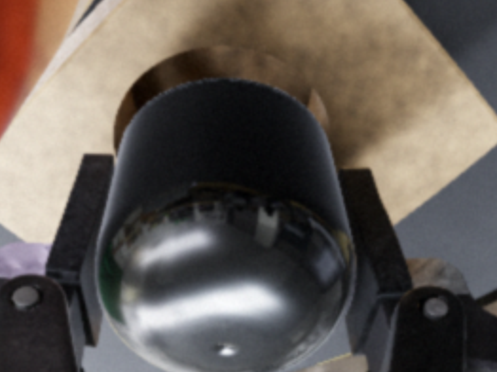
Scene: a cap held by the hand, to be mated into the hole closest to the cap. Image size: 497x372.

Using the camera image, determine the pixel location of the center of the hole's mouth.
(221, 146)

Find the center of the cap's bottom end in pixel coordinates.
(224, 171)

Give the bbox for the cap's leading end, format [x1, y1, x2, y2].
[119, 77, 331, 245]

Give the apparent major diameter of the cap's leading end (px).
212 px

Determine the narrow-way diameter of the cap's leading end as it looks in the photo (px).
167 px

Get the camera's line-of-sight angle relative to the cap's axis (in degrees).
38 deg

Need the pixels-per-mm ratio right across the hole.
4.0

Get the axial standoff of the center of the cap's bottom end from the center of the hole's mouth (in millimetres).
5.3 mm

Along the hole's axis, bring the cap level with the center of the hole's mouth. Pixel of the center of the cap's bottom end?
(224, 159)

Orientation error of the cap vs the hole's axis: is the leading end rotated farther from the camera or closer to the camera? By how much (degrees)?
Closer, 1 deg

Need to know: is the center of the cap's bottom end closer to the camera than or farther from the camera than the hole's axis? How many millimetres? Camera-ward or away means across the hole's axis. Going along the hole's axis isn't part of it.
Farther, 3.9 mm
